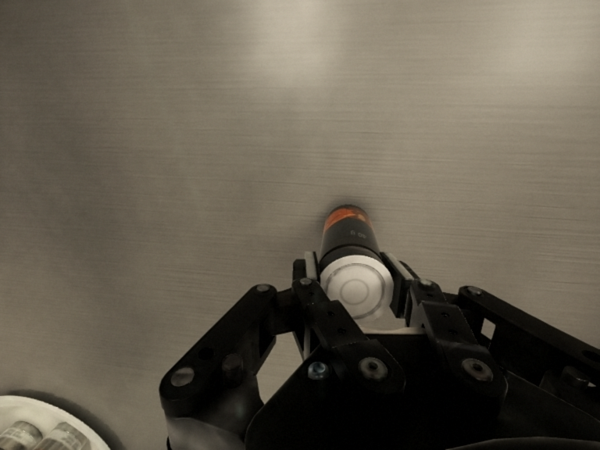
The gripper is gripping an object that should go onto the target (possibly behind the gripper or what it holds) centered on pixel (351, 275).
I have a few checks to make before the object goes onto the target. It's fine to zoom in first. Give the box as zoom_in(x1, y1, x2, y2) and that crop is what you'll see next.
zoom_in(270, 220, 390, 340)
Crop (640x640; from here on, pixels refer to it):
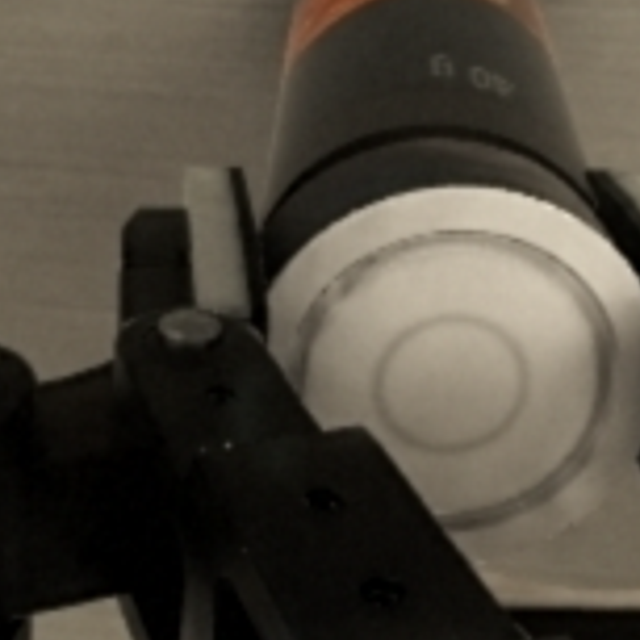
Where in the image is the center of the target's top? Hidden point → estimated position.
[432, 292]
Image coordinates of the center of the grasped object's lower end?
[427, 322]
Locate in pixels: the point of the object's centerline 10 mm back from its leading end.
[445, 371]
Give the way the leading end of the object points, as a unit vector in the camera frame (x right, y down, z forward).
[-0.01, -0.28, 0.96]
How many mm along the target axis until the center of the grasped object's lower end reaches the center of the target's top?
9.8 mm
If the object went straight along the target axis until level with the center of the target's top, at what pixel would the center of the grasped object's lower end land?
[424, 275]
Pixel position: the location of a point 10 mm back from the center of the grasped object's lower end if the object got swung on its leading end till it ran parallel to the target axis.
[430, 376]
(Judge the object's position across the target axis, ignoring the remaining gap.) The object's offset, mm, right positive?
-0.8 mm
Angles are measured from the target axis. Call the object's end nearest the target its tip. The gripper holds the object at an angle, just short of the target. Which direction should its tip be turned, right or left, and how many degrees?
Right, 9 degrees
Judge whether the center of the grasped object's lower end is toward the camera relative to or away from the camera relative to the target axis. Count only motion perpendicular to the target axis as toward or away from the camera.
Toward
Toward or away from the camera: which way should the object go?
Away from the camera
